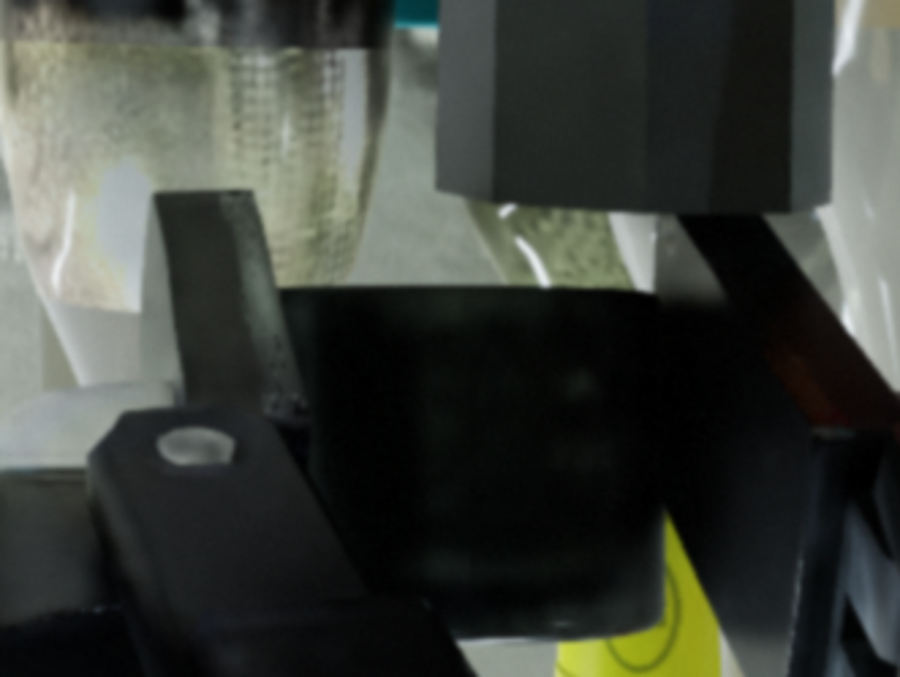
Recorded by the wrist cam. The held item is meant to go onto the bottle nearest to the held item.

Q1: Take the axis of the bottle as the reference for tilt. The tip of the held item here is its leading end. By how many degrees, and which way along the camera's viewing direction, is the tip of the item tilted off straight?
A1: 9° away from the camera
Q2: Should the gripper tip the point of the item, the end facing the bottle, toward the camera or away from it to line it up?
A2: Toward the camera
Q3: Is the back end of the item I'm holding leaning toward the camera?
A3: Yes.
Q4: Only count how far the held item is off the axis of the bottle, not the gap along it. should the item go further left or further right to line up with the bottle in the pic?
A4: further right
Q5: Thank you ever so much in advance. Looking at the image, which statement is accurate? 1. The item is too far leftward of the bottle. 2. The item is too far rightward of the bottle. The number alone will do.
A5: 1
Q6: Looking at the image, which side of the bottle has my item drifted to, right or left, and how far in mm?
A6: Left, 14.2 mm
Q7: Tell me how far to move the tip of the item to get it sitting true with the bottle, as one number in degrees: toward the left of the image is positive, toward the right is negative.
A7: -3°
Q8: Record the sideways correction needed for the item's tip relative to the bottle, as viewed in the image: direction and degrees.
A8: Right, 3°
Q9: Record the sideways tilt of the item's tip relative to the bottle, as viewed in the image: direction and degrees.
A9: Left, 3°
